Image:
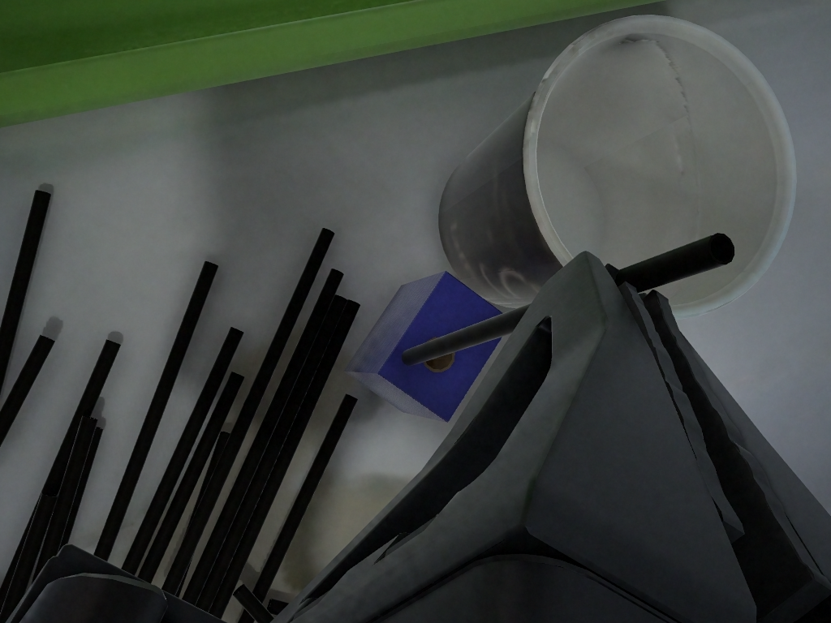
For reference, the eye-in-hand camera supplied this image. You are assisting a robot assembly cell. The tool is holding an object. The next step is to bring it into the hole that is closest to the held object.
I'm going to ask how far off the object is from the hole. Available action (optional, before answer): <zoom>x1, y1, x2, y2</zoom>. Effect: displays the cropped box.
<zoom>310, 270, 480, 440</zoom>
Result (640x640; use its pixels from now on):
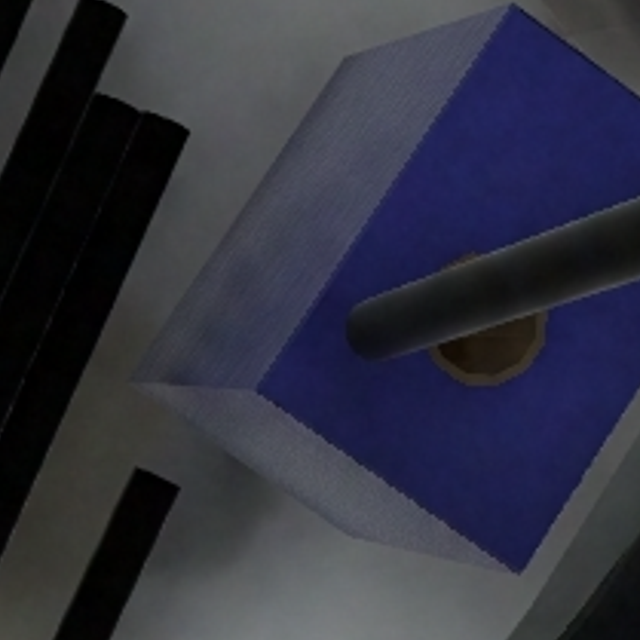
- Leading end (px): [374, 330]
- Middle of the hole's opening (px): [484, 319]
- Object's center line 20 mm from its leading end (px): [489, 290]
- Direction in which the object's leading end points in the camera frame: [-0.36, 0.17, 0.92]
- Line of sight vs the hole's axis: 17 degrees
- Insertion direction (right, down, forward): [-0.27, 0.05, 0.96]
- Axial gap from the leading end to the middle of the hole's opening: 2.4 mm
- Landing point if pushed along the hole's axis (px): [365, 330]
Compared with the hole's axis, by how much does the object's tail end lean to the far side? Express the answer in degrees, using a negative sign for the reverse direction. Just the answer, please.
+5
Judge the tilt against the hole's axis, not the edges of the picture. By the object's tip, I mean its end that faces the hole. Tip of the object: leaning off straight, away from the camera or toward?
Toward
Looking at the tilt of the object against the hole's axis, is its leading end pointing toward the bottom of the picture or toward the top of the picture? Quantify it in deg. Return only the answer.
Down, 7 degrees
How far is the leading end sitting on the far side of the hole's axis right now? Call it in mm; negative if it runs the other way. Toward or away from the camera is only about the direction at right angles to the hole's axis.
-8.4
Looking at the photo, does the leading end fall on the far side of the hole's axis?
No
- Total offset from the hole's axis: 8.4 mm
